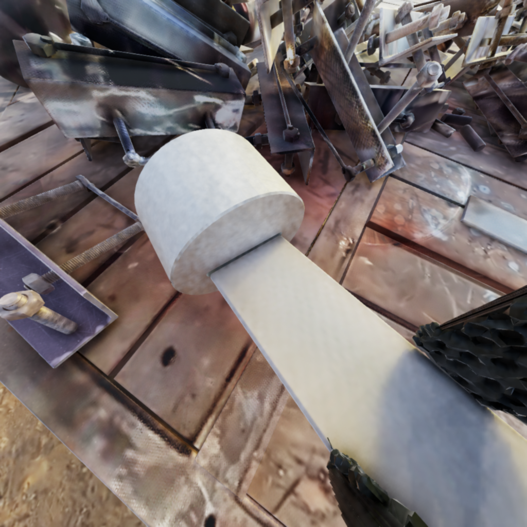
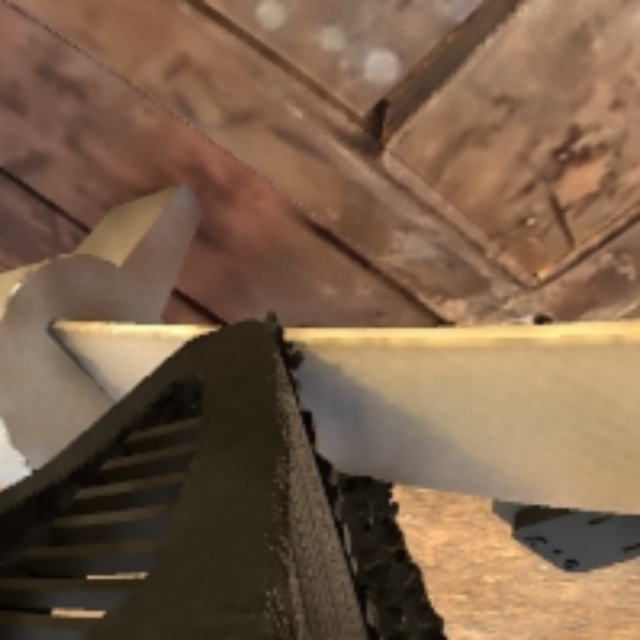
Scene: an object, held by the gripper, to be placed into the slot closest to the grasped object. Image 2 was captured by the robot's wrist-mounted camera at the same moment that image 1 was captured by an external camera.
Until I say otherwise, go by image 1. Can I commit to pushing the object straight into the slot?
Not yet. Swing the object's rear end 7° to the left and 14° further from the camera, pivoting on its leading end. Twist it 5° anticlockwise, as seen from its rear end. Shift the object 0.7 mm further from the camera. Then push it straight in.
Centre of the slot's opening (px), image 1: (246, 253)
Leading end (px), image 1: (248, 254)
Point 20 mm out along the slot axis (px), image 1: (272, 290)
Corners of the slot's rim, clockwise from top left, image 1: (205, 273), (282, 231), (281, 236), (208, 277)
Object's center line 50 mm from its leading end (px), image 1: (342, 355)
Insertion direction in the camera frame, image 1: [-0.55, -0.78, 0.30]
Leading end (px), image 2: (97, 375)
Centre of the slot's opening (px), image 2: (95, 373)
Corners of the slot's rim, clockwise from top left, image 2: (53, 316), (142, 410), (135, 424), (44, 330)
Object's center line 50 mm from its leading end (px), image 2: (230, 397)
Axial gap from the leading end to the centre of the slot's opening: 1.2 mm
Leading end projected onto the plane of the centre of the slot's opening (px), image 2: (94, 375)
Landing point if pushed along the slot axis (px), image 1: (246, 252)
